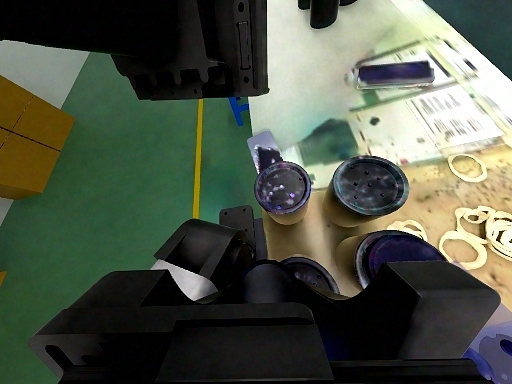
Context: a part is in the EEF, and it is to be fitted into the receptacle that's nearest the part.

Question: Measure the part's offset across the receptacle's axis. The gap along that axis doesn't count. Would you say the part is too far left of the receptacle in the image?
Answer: Yes

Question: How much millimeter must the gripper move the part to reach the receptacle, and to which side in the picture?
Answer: 30.9 mm to the right

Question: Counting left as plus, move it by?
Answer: -30.9 mm

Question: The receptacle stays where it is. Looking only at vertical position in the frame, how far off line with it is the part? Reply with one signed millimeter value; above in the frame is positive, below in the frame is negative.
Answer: +5.0 mm

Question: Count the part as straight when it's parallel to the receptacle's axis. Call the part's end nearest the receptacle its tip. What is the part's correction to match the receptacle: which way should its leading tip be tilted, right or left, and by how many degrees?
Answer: Right, 13 degrees
